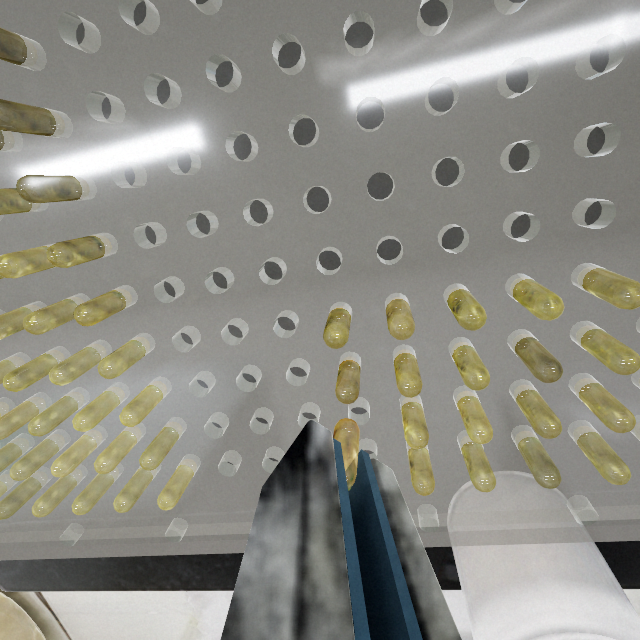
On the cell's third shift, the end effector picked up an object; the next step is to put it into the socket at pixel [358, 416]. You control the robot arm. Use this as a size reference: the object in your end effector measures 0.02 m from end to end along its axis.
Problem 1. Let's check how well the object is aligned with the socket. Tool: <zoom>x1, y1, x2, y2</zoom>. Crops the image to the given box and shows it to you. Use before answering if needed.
<zoom>210, 290, 410, 490</zoom>
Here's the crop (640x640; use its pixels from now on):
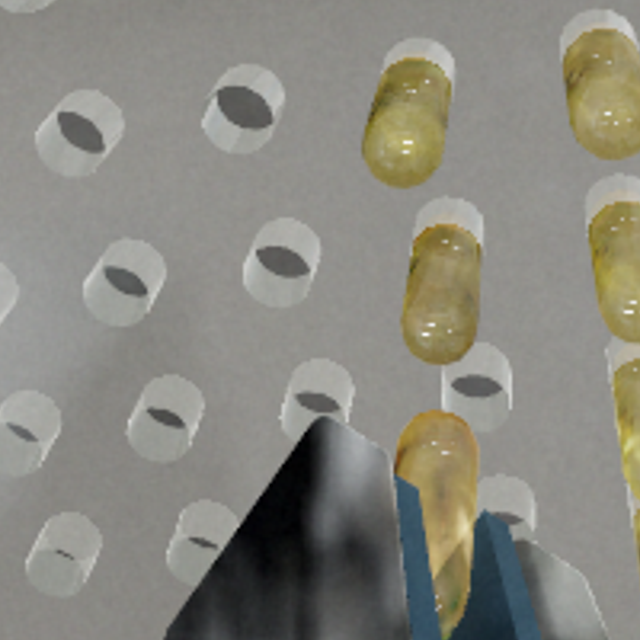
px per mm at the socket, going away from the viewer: 9.2
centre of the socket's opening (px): (475, 404)
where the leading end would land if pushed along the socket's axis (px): (451, 306)
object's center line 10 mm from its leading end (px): (430, 522)
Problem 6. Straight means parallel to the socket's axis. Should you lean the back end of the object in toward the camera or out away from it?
toward
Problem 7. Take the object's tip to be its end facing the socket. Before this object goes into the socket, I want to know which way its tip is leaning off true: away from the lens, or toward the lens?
Toward the lens
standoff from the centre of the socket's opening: 17.2 mm
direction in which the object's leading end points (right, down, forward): [0.13, -0.41, 0.90]
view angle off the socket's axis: 35.3°
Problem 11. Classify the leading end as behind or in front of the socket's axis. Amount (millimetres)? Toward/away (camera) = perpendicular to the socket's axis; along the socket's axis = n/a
in front, 10.0 mm
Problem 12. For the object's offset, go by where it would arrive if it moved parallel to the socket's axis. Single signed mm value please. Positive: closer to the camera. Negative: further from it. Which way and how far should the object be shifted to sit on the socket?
-10.0
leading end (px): (440, 424)
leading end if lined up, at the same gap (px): (469, 534)
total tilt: 3.6°
